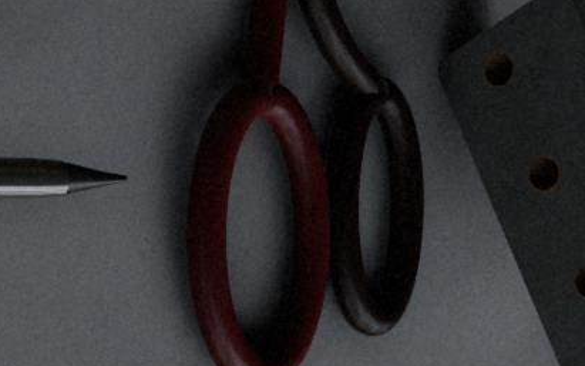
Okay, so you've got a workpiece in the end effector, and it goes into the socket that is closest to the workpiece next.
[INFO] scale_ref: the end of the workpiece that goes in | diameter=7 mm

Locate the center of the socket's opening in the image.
[543, 174]
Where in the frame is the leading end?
[127, 178]
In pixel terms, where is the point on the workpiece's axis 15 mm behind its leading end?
[56, 178]
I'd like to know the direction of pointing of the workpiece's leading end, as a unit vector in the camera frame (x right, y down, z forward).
[0.83, -0.06, 0.56]
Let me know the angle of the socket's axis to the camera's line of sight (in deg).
28.0°
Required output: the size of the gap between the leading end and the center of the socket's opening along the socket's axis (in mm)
156.7 mm
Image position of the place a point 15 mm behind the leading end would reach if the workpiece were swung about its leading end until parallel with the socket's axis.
[67, 179]
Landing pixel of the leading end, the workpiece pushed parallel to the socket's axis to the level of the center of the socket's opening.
[532, 174]
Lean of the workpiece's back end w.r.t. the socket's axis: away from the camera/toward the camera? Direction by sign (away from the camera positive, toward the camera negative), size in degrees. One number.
+13.5
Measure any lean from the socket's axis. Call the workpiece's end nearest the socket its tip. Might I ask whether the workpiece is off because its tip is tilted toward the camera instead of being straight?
Yes
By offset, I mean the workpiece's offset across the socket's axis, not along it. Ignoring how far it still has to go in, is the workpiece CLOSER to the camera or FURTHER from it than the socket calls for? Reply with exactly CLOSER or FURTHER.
FURTHER
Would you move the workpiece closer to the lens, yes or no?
Yes
